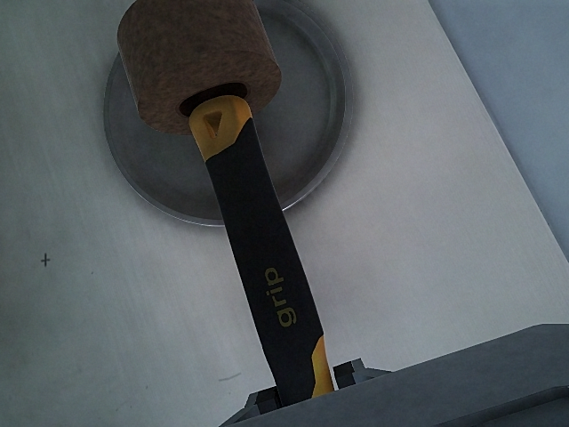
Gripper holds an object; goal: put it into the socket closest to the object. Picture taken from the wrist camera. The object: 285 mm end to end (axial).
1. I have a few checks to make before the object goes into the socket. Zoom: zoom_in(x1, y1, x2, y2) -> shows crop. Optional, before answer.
zoom_in(80, 0, 370, 290)
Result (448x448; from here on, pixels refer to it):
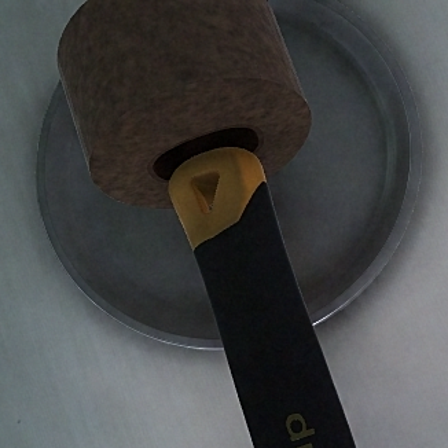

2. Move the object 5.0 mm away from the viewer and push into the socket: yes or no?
No. That move goes the wrong way. Swing the object's rear end 6.6° away from the viewer, pivoting on its leading end. Move the object 5.0 mm toward the viewer. Then push it straight in.

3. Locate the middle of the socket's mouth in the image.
(207, 155)

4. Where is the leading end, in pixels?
(210, 163)

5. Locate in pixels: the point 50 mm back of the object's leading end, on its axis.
(247, 279)

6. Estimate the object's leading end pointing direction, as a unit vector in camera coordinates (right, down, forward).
[-0.31, -0.92, 0.25]

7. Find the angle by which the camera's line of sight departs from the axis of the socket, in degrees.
61.6°

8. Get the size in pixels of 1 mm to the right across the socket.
2.7

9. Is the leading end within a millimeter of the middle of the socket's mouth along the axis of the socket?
Yes

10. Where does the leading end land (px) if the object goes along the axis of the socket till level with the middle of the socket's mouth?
(209, 161)
